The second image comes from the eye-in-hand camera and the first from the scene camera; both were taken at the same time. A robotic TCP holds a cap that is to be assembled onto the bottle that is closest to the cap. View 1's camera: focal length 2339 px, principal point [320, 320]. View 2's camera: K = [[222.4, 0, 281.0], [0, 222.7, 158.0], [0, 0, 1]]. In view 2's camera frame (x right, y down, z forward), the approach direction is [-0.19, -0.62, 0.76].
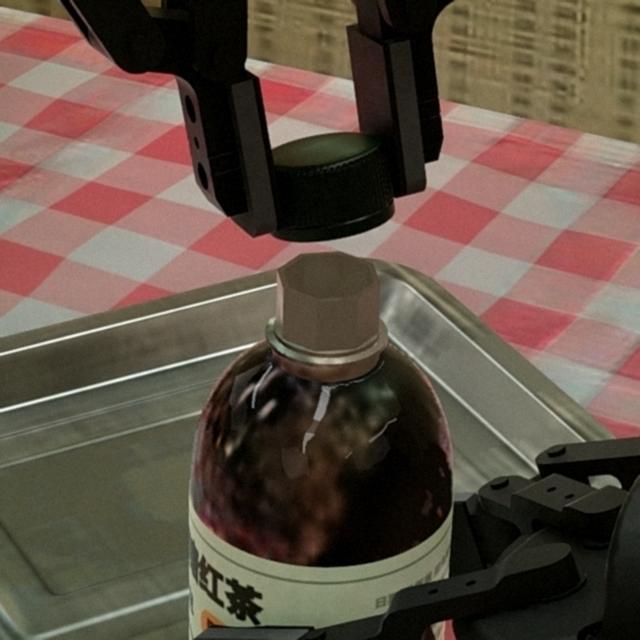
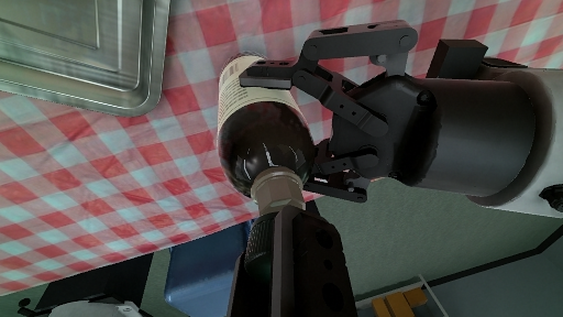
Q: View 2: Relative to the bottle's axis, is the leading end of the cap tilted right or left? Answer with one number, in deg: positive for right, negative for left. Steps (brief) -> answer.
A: Leading end at [284, 232]
10 mm back along its center line: [283, 254]
If it were straight, that would be at [289, 254]
The difference has a component of 6.3 px left
At about 2.47 px/mm, that's 6.3 / 2.47 = 2.6 mm
Its tail end leans asin(2.6 / 10) = 15° that way, so its leading end points right
=> +15
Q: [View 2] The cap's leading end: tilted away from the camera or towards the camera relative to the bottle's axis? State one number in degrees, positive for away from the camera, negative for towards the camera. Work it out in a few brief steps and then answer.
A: Leading end at [284, 232]
10 mm back along its center line: [283, 254]
If it were straight, that would be at [289, 254]
The difference has a component of 0.8 px towards the camera
At about 1.2 px/mm, that's 0.8 / 1.2 = 0.7 mm
Its tail end leans asin(0.7 / 10) = 4° that way, so its leading end points away from the camera
=> +4
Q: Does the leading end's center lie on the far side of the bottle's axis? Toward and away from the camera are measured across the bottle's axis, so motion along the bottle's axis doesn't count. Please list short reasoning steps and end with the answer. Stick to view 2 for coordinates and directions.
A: View 2: leading end at [284, 232], bottle at [282, 213]
View 1: leading end at [332, 221], bottle at [328, 275]
Let g be the gap along the axis, d the offset away from view 2's camera, and s the offset to the right in view 2
s ≈ -1.4 mm
In view 2 it looks 8.1 mm out along the axis: 0.81 g + 0.59 d = 8.1
In view 1 it looks 12.6 mm out along the axis: 0.87 g - 0.43 d - 0.24 s = 12.6
Solving: g = 12.4 mm, d = -3.4 mm
=> No
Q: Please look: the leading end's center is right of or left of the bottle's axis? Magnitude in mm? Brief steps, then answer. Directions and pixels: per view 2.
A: Leading end at [284, 232], bottle at [282, 213]
Gap along the axis ≈ 12.4 mm
Pushed straight on, it lands at [279, 210]
Its miss has a component of 2.8 px left
Scale that way ≈ 2.05 px/mm
Offset = 2.8 / 2.05 = 1.4 mm
=> Left, 1.4 mm
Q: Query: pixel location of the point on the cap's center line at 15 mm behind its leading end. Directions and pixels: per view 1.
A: [321, 159]
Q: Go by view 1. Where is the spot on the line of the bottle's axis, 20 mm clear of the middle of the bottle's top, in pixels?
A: [330, 199]
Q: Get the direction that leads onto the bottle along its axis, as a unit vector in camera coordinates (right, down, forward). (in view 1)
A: [-0.02, 0.86, 0.51]
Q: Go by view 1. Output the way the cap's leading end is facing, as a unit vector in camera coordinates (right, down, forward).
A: [0.16, 0.93, 0.33]
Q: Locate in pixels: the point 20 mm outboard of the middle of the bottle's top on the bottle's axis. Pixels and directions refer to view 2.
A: [292, 252]
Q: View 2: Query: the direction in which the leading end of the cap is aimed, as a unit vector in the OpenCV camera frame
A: [0.07, -0.61, 0.79]
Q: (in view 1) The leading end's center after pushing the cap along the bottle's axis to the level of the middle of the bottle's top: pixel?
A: [330, 268]
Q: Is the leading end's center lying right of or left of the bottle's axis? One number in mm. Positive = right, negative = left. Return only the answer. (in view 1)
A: +0.5
